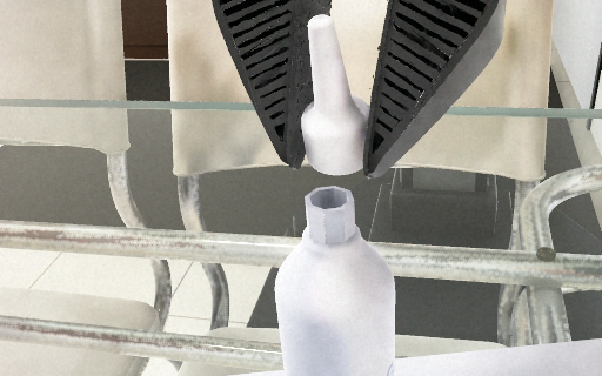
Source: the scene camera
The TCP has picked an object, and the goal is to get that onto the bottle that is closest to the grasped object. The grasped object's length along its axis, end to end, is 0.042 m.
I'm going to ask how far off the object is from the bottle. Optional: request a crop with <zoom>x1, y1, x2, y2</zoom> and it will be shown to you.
<zoom>180, 0, 500, 320</zoom>
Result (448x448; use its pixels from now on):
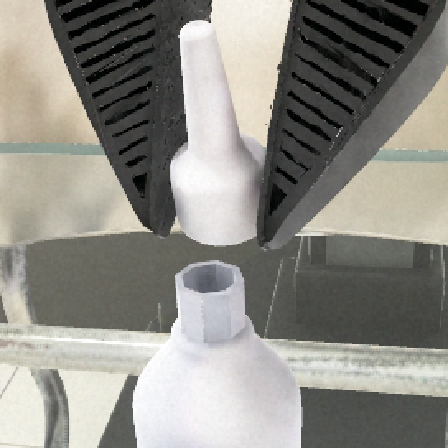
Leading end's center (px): (226, 215)
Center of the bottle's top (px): (209, 278)
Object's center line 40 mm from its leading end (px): (198, 39)
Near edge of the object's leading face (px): (229, 248)
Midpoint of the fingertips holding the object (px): (210, 238)
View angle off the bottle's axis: 58.6°
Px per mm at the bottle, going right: 4.8
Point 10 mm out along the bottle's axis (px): (206, 236)
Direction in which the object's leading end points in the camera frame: [0.16, 0.70, 0.69]
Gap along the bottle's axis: 15 mm
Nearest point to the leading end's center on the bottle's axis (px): (205, 213)
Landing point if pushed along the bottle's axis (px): (229, 280)
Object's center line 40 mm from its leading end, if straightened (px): (217, 14)
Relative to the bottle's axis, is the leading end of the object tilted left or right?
Right
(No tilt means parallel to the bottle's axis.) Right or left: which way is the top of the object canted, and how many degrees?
Left, 5.0 degrees
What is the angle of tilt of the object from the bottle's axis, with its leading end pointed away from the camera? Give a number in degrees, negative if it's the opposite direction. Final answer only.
14.1
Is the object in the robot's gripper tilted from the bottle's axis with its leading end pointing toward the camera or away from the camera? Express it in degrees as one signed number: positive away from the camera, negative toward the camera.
14.1
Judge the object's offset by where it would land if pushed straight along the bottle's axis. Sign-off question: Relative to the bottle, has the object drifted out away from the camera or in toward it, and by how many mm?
In toward the camera, 1 mm
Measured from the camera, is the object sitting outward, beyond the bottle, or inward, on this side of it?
Inward
